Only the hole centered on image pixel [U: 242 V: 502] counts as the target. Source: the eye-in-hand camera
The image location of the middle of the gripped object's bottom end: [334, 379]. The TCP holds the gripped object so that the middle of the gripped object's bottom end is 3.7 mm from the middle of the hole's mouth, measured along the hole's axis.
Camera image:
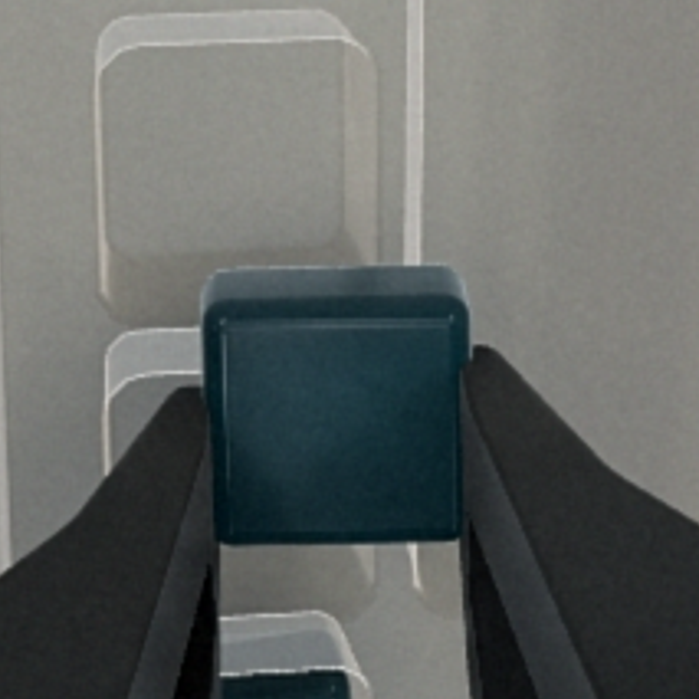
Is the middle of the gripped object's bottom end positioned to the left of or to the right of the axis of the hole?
right

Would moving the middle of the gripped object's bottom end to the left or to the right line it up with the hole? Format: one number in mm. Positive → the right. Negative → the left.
-9.9

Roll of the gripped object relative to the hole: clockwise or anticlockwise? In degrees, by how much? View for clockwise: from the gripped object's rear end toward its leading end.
anticlockwise, 1.2 deg

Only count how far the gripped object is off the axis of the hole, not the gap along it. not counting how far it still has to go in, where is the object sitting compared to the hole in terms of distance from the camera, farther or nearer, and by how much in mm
nearer, 9.9 mm

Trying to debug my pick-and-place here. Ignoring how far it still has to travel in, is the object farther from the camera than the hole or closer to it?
Closer
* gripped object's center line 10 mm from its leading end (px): [338, 432]
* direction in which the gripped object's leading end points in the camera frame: [0.02, -0.29, 0.96]
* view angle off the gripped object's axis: 23.2 deg
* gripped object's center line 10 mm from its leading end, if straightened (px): [353, 434]
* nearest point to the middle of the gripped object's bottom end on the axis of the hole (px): [247, 523]
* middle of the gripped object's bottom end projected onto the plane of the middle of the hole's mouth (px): [327, 361]
